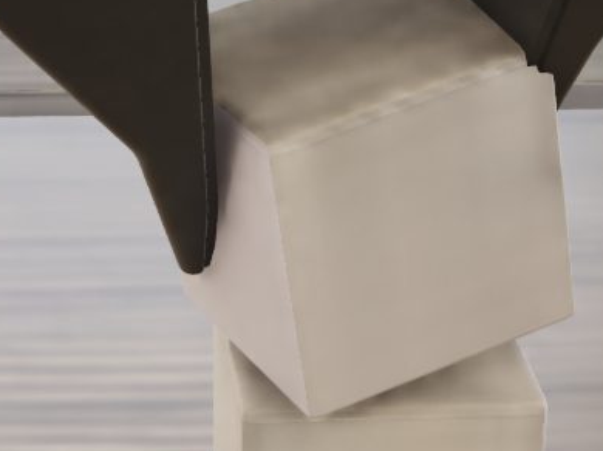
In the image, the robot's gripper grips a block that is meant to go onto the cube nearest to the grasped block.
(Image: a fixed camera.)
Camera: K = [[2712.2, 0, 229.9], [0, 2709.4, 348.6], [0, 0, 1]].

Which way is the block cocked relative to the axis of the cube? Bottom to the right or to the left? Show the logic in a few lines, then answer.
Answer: Bottom at (375,304)
20 mm back along its center line: (351,123)
If it were straight, that would be at (383,114)
The difference has a component of 32.1 px to the left
At about 10.65 px/mm, that's 32.1 / 10.65 = 3.0 mm
Its back end leans asin(3.0 / 20) = 9° that way, so its bottom points to the right
Answer: right
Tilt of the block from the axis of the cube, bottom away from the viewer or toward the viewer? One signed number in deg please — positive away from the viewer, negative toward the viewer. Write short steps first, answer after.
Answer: If it were straight, the block would be seen about 64° from end-on
It's seen about 59° from end-on
Its back end leans 64 - 59 = 5° toward the viewer, so its bottom points away from the viewer
Answer: 5
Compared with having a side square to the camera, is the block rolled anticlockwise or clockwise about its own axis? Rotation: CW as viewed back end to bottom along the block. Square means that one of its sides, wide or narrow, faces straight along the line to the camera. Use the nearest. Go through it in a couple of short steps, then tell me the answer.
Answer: Across its bottom, its midline runs from (242,354) to (505,256)
Square to the camera, that would run from (228,324) to (524,284)
So it's rolled about 24° anticlockwise
Answer: anticlockwise
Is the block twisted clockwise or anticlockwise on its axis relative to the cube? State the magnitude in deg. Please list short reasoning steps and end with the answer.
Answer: Across its bottom, its midline runs from (242,354) to (505,256)
Matched to the cube, that would run from (228,330) to (522,278)
So it's rolled about 20° anticlockwise
Answer: anticlockwise, 20°
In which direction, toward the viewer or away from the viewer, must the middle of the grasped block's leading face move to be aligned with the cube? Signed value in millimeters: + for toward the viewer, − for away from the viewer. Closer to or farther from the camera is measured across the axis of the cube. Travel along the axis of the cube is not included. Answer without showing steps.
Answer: -0.5
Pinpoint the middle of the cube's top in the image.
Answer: (374,337)
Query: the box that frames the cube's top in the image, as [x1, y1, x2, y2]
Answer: [212, 268, 551, 414]
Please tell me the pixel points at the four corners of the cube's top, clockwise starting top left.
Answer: (212,277), (494,268), (551,403), (240,414)
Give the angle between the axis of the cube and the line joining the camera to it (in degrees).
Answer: 63°
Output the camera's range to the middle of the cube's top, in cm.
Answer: 26.7 cm
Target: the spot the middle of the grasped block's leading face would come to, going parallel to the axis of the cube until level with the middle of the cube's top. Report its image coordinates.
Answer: (374,339)
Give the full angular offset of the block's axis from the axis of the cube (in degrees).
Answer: 10°
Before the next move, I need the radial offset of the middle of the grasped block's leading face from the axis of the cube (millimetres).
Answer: 0.5 mm
